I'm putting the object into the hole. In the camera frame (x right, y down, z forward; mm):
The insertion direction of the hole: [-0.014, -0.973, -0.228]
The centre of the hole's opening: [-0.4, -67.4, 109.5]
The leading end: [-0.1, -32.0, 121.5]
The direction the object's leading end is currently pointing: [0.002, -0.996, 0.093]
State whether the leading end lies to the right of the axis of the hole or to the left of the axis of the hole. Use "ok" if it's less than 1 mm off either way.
ok
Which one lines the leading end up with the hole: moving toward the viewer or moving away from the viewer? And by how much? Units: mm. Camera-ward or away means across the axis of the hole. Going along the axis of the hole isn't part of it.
3.6 mm toward
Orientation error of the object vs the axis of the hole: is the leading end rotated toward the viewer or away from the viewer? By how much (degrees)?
19 deg away
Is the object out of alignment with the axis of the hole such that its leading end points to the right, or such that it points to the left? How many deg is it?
1 deg right
